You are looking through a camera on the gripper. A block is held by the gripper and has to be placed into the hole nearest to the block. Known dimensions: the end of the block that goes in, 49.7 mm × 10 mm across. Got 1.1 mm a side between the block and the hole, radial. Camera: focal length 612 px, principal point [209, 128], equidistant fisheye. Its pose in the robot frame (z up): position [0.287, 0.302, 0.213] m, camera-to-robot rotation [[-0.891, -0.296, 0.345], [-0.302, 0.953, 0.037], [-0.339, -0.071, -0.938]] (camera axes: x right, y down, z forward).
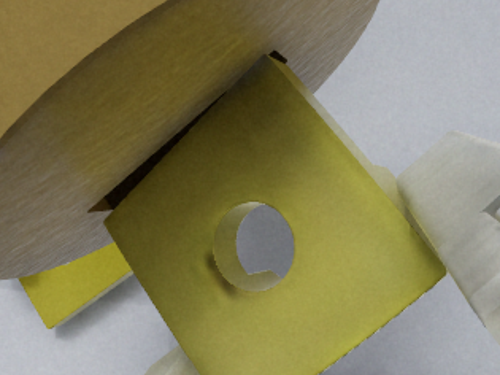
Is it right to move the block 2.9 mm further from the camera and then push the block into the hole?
No. Tilt the block's back end 10° further from the camera, pivoting on its leading end. Twist it 7° clockwise, as seen from its back end. Then make that move, and guide it straight in.
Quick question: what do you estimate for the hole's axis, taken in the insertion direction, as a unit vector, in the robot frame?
[0.83, -0.55, 0.00]
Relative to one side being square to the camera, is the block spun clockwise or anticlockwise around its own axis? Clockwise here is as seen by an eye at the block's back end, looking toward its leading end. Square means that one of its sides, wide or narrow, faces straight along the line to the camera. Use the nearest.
Anticlockwise
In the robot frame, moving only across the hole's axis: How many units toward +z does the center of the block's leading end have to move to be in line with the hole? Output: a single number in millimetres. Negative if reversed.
-2.9
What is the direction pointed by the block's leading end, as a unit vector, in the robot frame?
[0.85, -0.51, -0.16]
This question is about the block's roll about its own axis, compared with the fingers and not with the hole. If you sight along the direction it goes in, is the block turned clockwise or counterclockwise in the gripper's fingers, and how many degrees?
Counterclockwise, 8 degrees
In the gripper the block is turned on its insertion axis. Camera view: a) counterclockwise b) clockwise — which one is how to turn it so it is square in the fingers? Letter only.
b
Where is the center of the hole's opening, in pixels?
[186, 137]
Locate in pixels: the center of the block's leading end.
[190, 145]
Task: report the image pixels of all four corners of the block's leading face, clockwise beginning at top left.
[264, 51], [286, 63], [130, 222], [100, 222]
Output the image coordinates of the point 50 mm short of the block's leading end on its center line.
[341, 351]
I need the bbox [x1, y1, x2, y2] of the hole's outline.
[85, 49, 288, 212]
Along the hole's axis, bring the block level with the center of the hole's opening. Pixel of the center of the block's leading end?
[182, 135]
